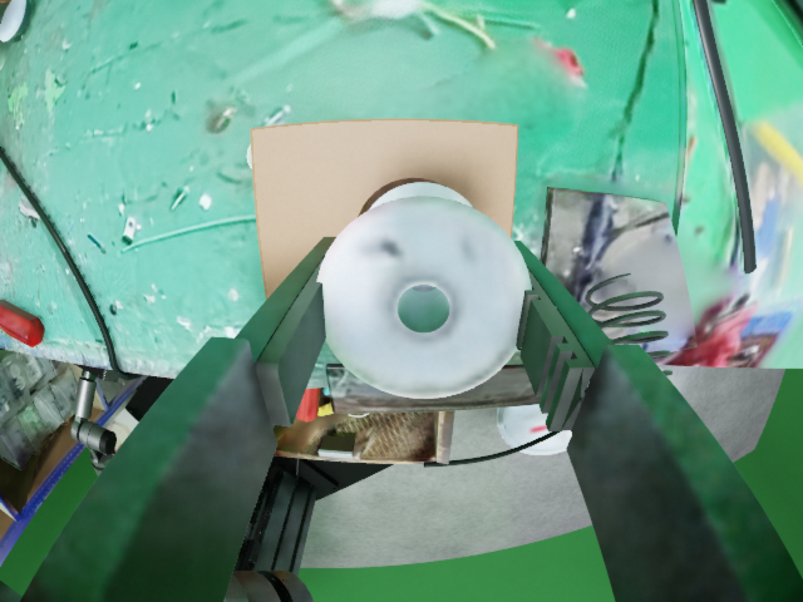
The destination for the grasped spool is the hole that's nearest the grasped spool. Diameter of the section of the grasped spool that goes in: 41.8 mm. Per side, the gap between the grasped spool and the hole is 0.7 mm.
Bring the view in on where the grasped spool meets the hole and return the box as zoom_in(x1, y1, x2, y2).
zoom_in(250, 90, 540, 380)
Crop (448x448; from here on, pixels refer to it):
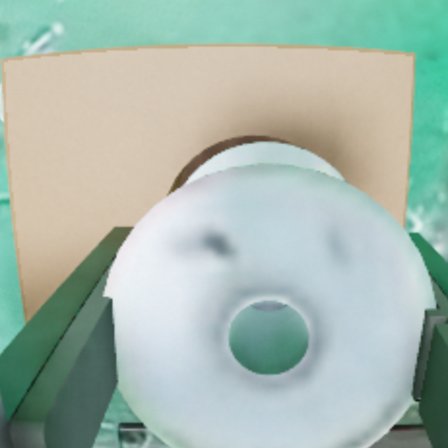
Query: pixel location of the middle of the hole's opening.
(254,228)
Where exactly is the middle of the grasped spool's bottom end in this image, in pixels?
(266,240)
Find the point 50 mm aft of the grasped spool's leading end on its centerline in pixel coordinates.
(272,317)
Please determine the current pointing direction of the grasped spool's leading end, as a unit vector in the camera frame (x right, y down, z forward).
[0.04, -0.34, 0.94]
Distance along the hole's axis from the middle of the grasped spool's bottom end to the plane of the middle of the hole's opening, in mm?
Hard to tell when looking along the axis: roughly 9 to 23 mm. A side view would settle it.
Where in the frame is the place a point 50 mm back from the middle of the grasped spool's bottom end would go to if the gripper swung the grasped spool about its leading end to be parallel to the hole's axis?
(278,340)
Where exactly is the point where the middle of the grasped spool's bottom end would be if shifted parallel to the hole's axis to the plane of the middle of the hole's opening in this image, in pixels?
(265,227)
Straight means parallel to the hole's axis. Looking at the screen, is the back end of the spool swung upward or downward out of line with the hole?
upward
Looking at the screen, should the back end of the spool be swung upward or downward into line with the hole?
downward
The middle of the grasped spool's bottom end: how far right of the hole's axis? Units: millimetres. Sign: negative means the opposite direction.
2.4
